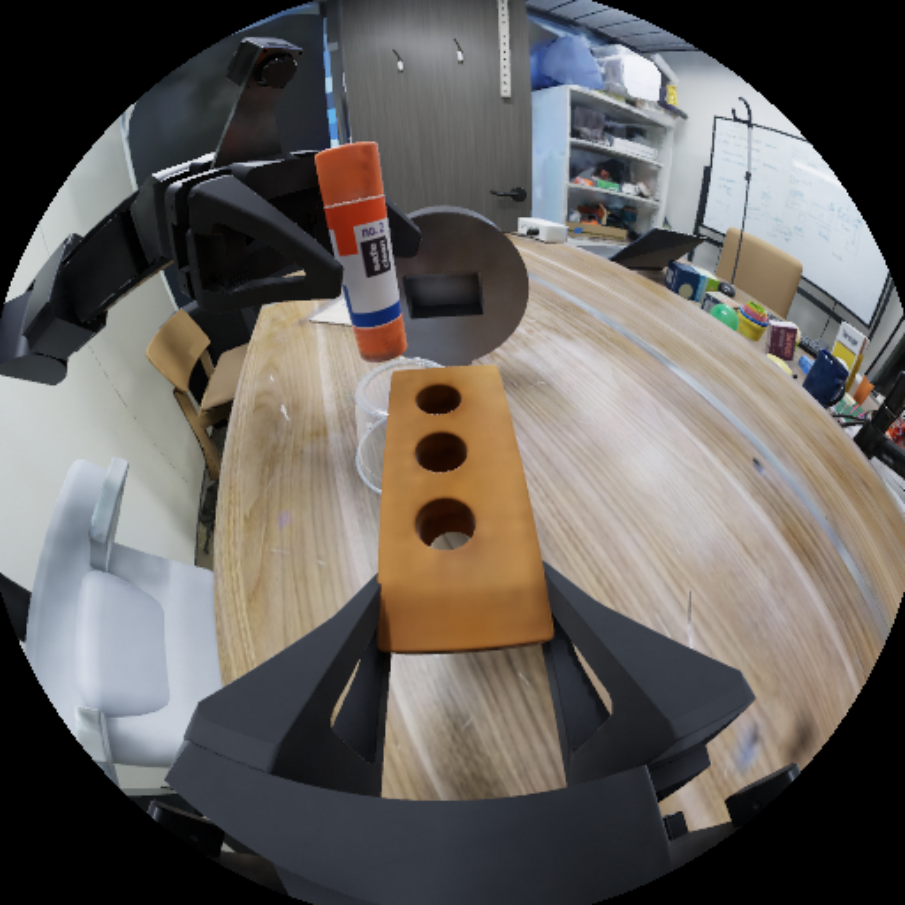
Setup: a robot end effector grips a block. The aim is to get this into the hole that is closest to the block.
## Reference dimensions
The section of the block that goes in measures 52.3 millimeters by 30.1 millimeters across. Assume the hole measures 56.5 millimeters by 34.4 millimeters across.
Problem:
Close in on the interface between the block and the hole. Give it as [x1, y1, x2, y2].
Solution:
[130, 170, 670, 710]
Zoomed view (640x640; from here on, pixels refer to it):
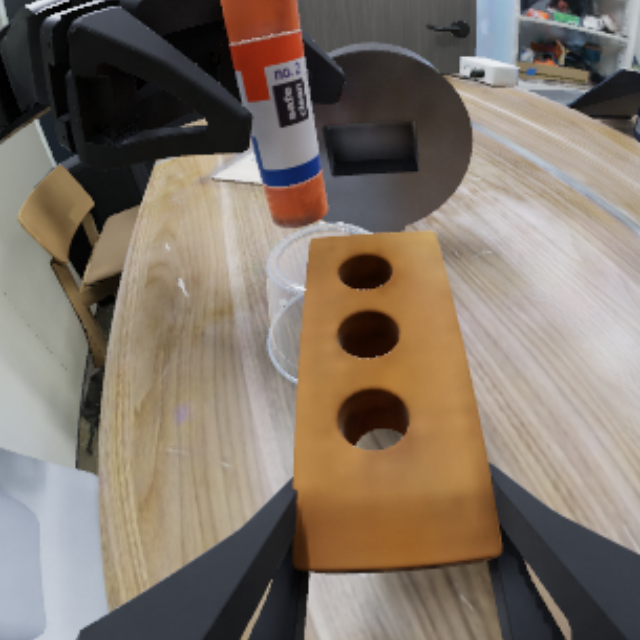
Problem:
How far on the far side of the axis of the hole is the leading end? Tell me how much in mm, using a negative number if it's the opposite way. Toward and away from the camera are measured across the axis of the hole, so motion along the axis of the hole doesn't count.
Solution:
+13.2
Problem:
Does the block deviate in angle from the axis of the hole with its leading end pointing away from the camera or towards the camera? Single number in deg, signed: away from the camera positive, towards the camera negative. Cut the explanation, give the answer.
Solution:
-4
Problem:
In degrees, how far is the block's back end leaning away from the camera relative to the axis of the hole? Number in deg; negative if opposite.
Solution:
+4
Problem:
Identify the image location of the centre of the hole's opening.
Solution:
(372, 149)
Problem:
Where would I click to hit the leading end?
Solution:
(376, 259)
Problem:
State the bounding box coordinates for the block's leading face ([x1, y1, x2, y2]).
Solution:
[309, 229, 440, 288]
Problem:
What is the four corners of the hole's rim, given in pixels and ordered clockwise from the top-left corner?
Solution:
(322, 126), (418, 120), (418, 172), (328, 177)
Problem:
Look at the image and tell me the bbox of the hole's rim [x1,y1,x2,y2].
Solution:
[322, 120, 418, 177]
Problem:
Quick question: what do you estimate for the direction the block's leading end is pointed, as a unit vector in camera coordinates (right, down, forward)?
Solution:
[-0.05, -0.80, 0.60]
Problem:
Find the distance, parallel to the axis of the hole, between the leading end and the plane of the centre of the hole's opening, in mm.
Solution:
Unclear from this far: about 73 to 98 mm. A closer look would settle it.
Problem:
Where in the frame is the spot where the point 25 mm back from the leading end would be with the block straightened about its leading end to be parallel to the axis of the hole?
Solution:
(378, 300)
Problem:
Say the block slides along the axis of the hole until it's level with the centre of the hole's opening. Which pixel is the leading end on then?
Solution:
(372, 168)
